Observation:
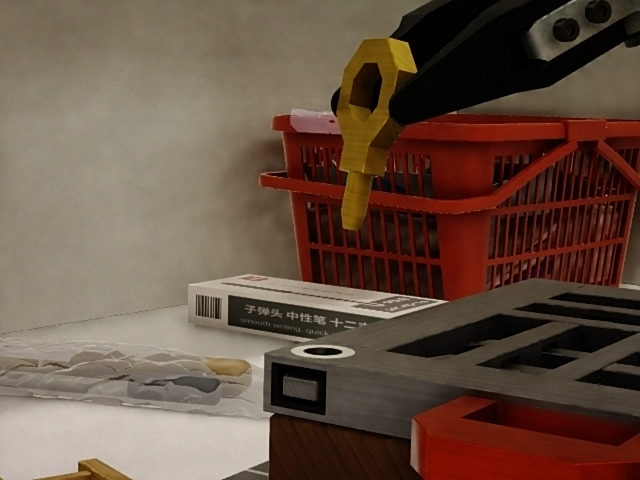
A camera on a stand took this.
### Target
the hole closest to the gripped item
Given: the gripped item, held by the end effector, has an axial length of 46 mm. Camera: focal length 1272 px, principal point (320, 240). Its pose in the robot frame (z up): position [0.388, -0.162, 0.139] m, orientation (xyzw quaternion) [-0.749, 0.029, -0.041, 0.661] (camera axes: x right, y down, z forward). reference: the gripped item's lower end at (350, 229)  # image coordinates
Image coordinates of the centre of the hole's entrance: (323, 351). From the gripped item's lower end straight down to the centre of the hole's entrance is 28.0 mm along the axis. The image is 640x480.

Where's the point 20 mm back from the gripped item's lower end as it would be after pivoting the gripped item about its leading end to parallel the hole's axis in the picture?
(352, 145)

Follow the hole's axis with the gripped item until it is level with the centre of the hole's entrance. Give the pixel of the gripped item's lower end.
(347, 345)

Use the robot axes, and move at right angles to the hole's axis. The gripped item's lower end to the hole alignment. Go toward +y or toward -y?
-y

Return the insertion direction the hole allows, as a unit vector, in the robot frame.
[0.00, 0.00, -1.00]

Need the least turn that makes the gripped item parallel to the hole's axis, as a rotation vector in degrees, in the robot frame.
[4, -10, 0]

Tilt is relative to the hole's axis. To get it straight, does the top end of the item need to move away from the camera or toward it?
Toward

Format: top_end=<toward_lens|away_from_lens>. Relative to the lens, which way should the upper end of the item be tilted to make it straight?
top_end=toward_lens

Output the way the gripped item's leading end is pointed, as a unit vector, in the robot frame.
[-0.17, -0.07, -0.98]

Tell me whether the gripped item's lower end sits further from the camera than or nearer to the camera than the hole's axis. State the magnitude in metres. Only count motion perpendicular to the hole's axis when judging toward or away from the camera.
0.0075 m further

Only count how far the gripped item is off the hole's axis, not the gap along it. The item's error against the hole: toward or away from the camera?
Away

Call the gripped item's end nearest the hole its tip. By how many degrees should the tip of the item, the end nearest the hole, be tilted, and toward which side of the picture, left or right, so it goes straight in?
9.4° to the right

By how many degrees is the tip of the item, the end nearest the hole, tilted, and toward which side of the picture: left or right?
9.4° to the left
